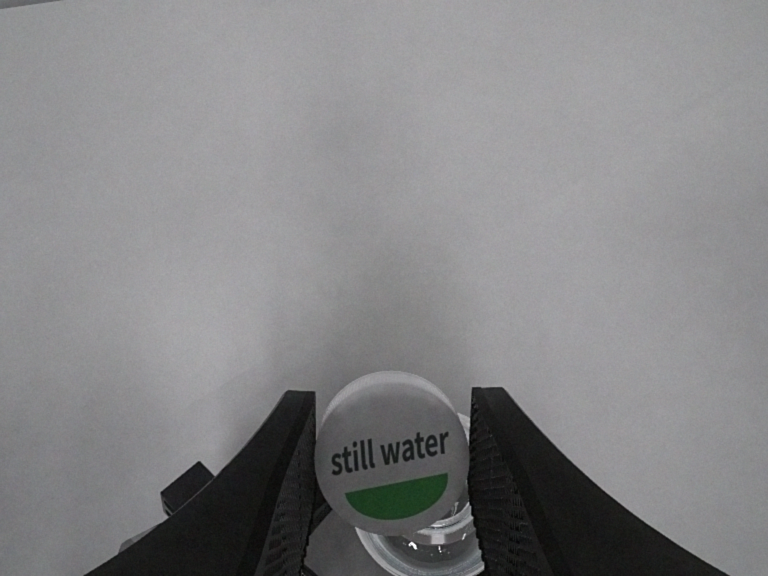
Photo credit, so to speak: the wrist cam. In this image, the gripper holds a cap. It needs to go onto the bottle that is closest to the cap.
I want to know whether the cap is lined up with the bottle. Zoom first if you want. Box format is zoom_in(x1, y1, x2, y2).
zoom_in(230, 266, 540, 576)
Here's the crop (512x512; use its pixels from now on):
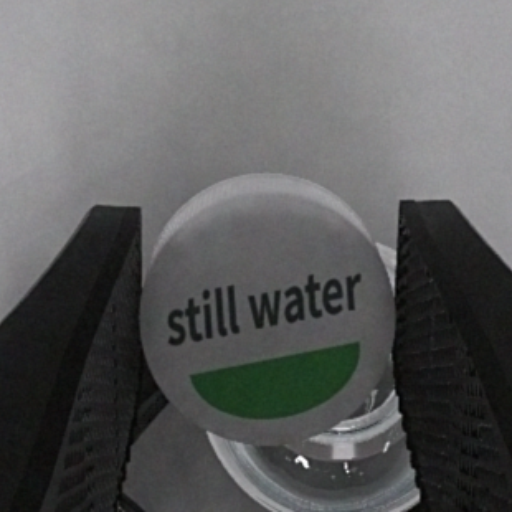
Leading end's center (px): [265, 291]
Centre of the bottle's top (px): [334, 339]
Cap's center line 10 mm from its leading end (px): [267, 317]
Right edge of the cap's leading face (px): [384, 287]
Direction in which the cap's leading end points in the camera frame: [-0.02, -0.04, 1.00]
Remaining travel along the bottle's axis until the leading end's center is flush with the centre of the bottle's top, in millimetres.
Hard to tell when looking along the axis: about 7 to 22 mm. A side view would help.
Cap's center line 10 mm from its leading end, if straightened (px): [260, 279]
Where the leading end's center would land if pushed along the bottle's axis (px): [272, 307]
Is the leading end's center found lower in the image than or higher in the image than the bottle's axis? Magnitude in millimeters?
Higher, 4.5 mm
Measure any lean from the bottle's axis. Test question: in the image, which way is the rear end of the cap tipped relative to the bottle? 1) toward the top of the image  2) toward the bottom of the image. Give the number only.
2
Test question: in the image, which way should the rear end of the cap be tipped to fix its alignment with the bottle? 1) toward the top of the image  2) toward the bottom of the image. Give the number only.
1
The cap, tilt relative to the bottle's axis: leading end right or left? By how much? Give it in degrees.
Left, 5 degrees
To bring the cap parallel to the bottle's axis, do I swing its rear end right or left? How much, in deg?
Left, 5 degrees
